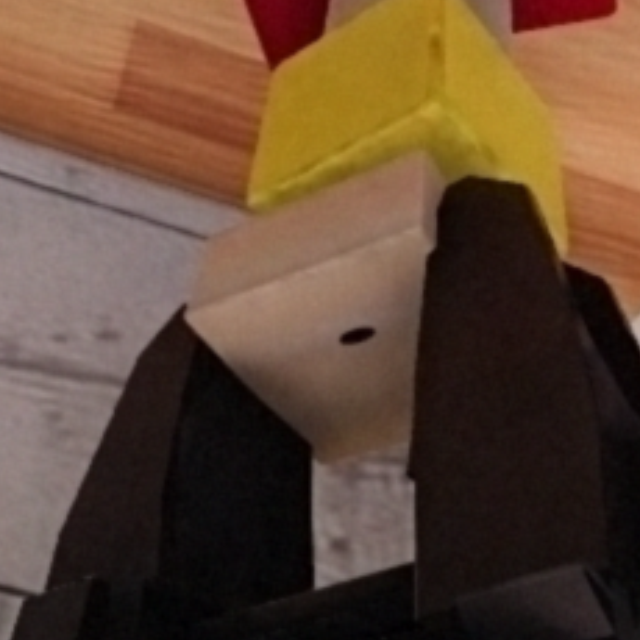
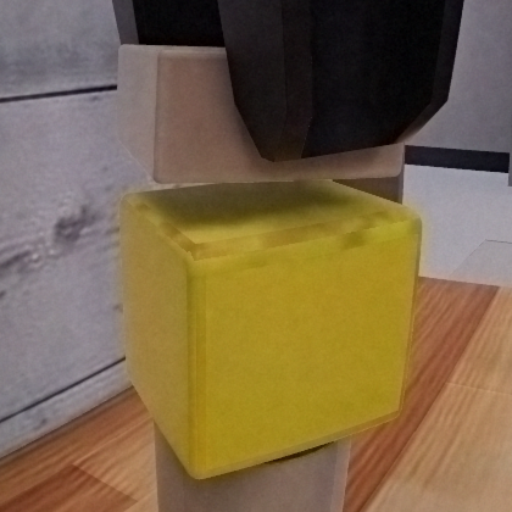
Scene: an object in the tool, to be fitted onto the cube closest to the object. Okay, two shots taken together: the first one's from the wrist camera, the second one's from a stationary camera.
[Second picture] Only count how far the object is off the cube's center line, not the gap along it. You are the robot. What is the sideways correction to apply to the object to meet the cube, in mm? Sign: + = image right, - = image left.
+2.4 mm
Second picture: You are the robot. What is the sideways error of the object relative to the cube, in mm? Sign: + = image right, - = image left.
-2.4 mm
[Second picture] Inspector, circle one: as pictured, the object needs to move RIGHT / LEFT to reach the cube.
Right
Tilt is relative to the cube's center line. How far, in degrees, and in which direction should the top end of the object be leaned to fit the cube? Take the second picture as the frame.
3° to the left
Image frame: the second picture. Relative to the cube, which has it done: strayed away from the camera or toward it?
away
